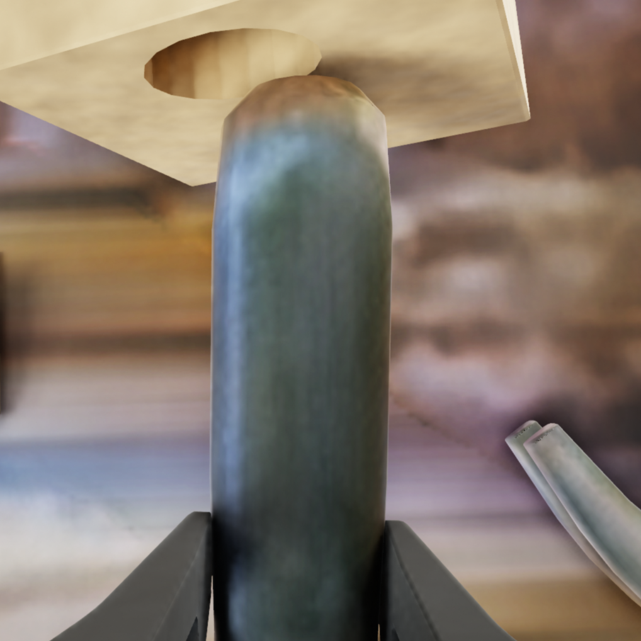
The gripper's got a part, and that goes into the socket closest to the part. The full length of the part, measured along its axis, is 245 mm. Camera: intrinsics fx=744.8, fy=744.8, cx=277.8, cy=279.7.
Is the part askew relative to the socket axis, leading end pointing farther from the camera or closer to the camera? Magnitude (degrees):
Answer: 1° farther

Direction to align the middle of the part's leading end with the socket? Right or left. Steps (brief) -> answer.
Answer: Leading end at (303, 97), socket at (232, 67)
Gap along the axis ≈ 5.9 mm
Pushed straight in, it lands at (300, 62)
Its miss has a component of 68.4 px right
Scale that way ≈ 6.13 px/mm
Offset = 68.4 / 6.13 = 11.2 mm
Answer: Left
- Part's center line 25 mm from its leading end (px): (300, 248)
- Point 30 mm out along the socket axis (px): (245, 248)
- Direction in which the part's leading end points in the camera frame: [0.02, -0.99, 0.17]
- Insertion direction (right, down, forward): [-0.08, -0.99, 0.14]
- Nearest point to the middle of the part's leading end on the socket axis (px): (234, 102)
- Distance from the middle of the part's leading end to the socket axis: 11.2 mm
